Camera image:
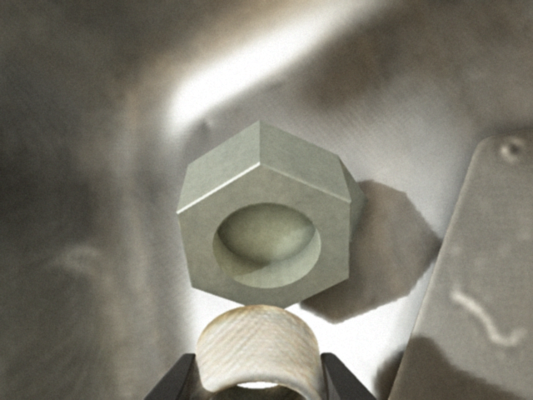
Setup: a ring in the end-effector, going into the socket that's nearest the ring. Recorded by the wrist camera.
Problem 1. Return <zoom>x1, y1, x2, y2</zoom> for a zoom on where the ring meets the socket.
<zoom>110, 120, 390, 400</zoom>
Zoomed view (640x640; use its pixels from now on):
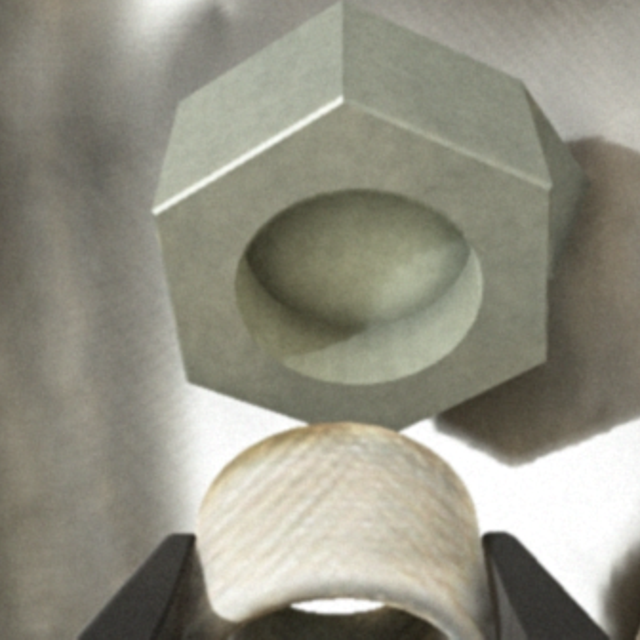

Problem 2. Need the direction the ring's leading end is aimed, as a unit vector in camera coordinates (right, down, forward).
[-0.02, -0.46, 0.89]

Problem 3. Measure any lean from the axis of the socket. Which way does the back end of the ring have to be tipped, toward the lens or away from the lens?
Away from the lens

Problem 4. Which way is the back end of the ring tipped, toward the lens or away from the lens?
Toward the lens

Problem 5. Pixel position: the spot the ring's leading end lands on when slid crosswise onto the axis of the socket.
[363, 508]

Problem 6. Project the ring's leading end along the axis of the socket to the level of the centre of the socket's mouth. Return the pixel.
[338, 311]

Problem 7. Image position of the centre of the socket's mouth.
[358, 292]

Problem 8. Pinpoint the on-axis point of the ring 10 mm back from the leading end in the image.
[337, 606]

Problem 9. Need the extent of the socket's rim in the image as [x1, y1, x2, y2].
[234, 188, 481, 384]

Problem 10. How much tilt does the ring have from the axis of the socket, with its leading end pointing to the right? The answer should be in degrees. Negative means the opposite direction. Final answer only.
-0.4

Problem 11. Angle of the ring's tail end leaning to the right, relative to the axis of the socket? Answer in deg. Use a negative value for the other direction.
0.4

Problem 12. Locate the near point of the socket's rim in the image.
[358, 188]

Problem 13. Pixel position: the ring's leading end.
[337, 530]

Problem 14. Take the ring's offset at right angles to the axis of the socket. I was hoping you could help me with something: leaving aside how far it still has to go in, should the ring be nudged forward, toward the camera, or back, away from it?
forward

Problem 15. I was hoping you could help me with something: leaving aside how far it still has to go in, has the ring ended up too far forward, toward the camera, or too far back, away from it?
back

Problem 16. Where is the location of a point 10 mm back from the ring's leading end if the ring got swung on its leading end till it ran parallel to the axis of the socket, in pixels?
[337, 612]

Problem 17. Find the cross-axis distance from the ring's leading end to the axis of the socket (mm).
4 mm
